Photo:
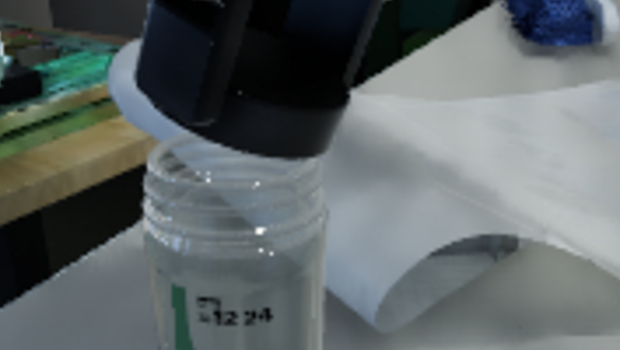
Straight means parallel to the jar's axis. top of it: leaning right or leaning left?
right
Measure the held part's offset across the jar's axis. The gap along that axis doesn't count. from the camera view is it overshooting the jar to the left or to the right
to the right
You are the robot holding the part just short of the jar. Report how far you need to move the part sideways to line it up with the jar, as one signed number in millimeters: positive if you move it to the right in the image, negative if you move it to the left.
-2.0 mm
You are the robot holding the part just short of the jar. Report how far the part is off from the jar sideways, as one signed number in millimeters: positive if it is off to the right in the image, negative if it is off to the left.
+2.0 mm
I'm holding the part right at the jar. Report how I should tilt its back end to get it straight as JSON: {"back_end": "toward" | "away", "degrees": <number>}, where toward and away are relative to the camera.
{"back_end": "away", "degrees": 4.6}
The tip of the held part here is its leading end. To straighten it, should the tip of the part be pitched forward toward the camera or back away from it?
The tip should be pitched forward toward the camera.
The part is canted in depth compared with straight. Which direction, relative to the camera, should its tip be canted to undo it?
Toward the camera
